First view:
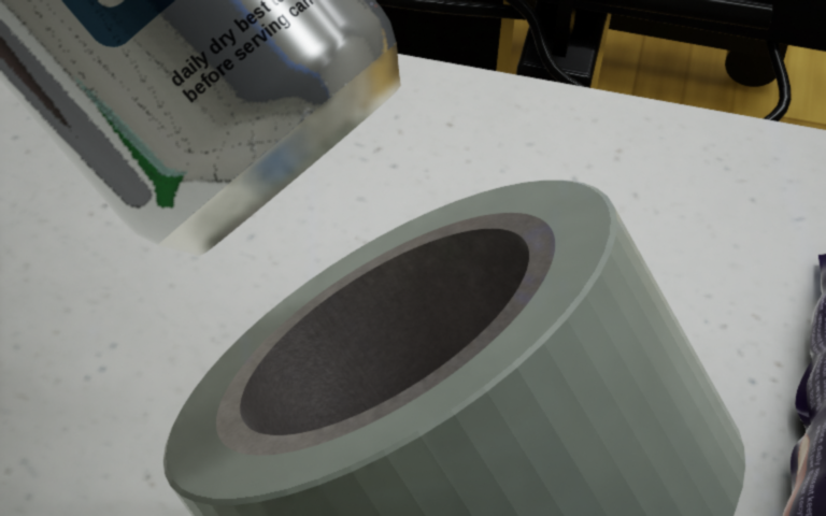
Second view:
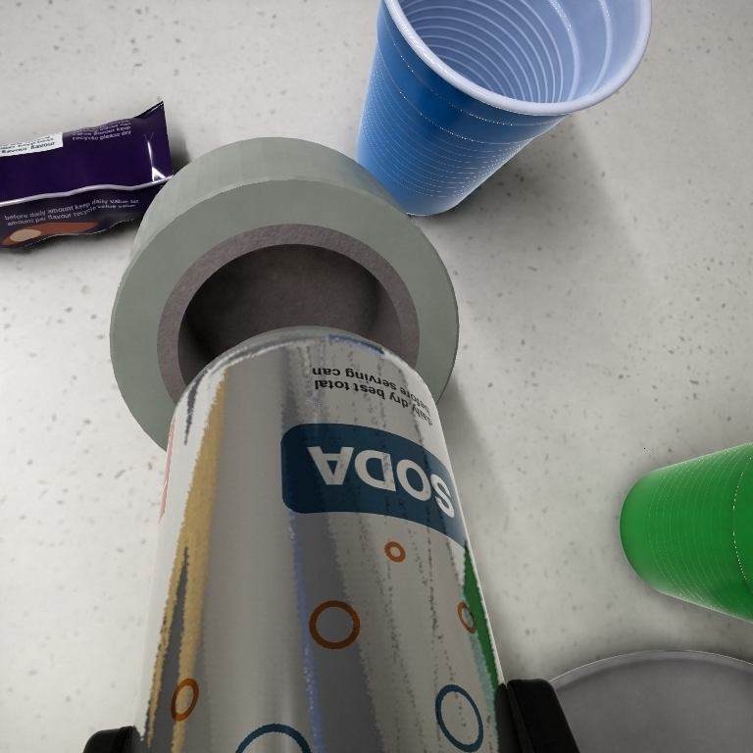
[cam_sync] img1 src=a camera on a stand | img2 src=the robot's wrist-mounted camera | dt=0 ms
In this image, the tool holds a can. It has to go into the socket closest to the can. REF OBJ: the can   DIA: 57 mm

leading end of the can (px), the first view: (300, 171)
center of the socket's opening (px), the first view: (382, 326)
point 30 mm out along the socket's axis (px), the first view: (295, 190)
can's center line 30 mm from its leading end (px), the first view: (185, 36)
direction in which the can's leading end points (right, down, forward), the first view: [0.64, 0.76, 0.10]
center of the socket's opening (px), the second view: (293, 351)
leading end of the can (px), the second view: (305, 401)
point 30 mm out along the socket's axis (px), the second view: (304, 408)
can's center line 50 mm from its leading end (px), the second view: (318, 607)
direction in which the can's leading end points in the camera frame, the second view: [-0.12, -0.69, 0.71]
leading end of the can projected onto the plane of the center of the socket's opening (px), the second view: (292, 339)
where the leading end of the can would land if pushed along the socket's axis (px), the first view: (396, 323)

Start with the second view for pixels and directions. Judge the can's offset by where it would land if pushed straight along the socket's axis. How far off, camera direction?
3.6 mm too close to the camera.

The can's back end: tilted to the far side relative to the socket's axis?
yes

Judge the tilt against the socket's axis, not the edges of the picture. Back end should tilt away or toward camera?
toward
